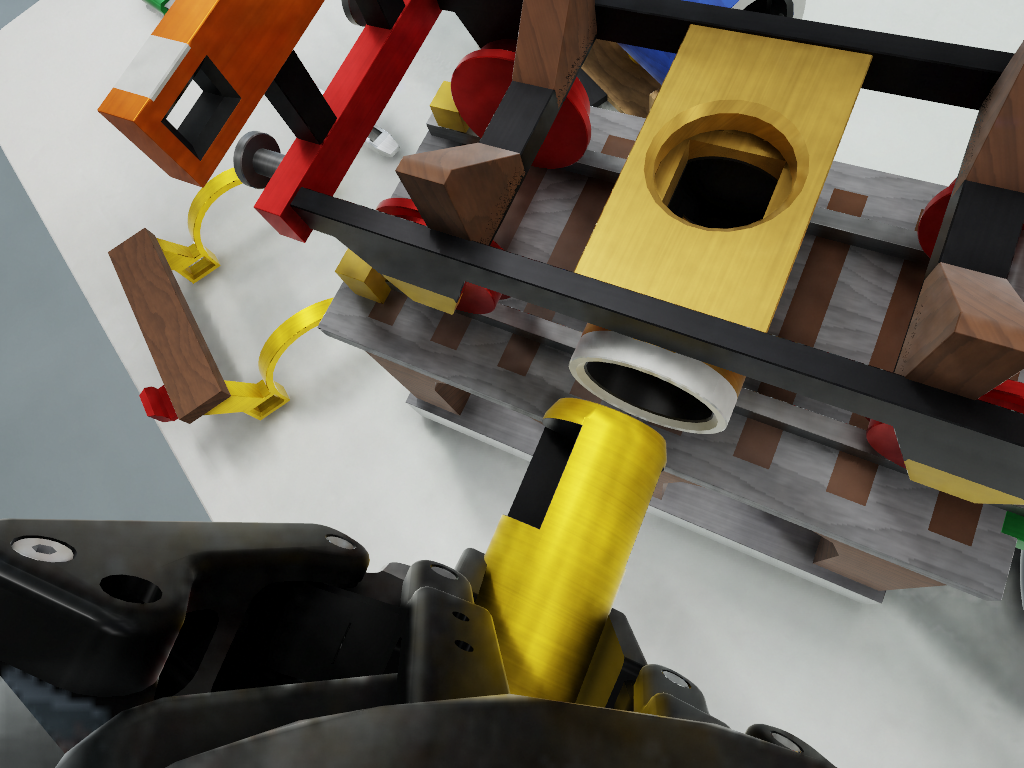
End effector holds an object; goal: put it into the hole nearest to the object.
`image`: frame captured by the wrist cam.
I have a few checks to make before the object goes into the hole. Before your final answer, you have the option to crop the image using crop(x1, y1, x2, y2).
crop(430, 250, 930, 750)
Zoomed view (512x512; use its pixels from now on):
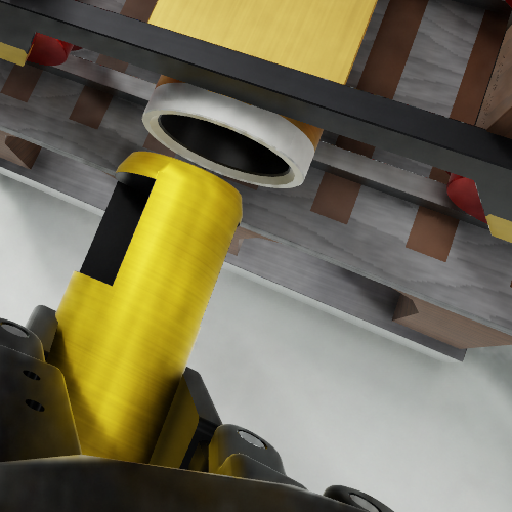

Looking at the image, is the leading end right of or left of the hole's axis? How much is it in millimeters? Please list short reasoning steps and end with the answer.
Leading end at (185, 176), hole at (219, 149)
Gap along the axis ≈ 8.7 mm
Pushed straight in, it lands at (198, 144)
Its miss has a component of 21.3 px left
Scale that way ≈ 4.16 px/mm
Offset = 21.3 / 4.16 = 5.1 mm
Answer: 5.1 mm left

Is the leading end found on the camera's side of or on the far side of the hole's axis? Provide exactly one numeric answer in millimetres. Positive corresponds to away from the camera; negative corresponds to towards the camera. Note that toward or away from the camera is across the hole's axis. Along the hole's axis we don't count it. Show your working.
Leading end at (185, 176), hole at (219, 149)
Gap along the axis ≈ 8.7 mm
Pushed straight in, it lands at (198, 144)
Its miss has a component of 3.1 px away from the camera
Scale that way ≈ 1.1 px/mm
Offset = 3.1 / 1.1 = 2.8 mm
Answer: 2.8
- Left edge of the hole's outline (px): (152, 122)
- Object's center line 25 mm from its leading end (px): (146, 272)
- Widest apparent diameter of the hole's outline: 147 px
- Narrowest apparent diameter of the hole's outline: 39 px
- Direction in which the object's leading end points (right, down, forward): [0.40, -0.89, 0.21]
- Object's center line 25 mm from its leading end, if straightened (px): (144, 271)
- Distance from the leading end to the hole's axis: 5.9 mm
